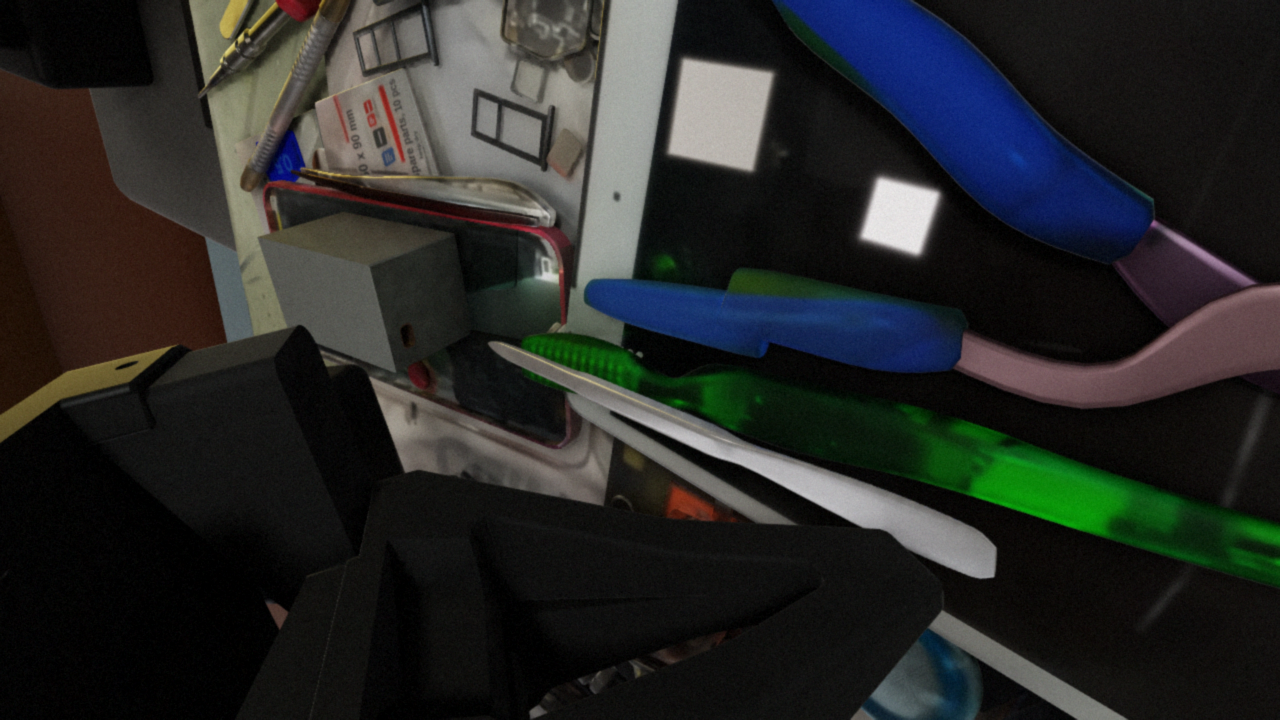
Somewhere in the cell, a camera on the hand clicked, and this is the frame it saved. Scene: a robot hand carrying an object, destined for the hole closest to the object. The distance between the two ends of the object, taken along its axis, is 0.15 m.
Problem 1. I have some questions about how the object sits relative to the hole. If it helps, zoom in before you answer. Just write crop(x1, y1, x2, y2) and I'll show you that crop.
crop(370, 180, 610, 420)
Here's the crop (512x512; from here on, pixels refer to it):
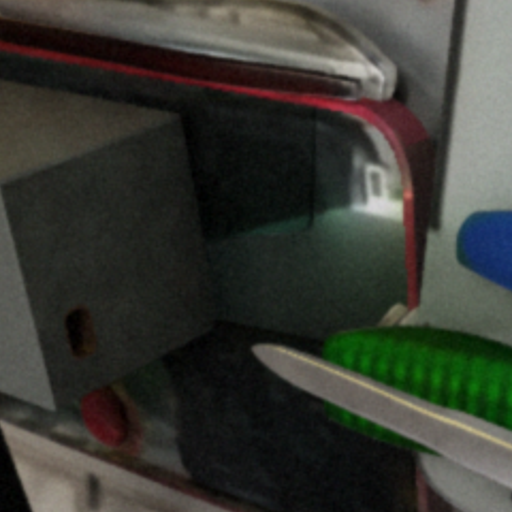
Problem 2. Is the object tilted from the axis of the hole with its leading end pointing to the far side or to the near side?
Far side
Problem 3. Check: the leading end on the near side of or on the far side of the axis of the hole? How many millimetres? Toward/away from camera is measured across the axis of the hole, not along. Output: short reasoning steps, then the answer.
Leading end at (253, 349), hole at (80, 332)
Gap along the axis ≈ 30.6 mm
Pushed straight in, it lands at (111, 305)
Its miss has a component of 20.8 px to the far side
Scale that way ≈ 5.29 px/mm
Offset = 20.8 / 5.29 = 3.9 mm
Answer: Far side, 3.9 mm
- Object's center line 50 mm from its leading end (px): (449, 433)
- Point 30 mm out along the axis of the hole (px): (219, 377)
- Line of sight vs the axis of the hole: 40°
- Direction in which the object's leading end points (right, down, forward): [-0.62, -0.21, 0.75]
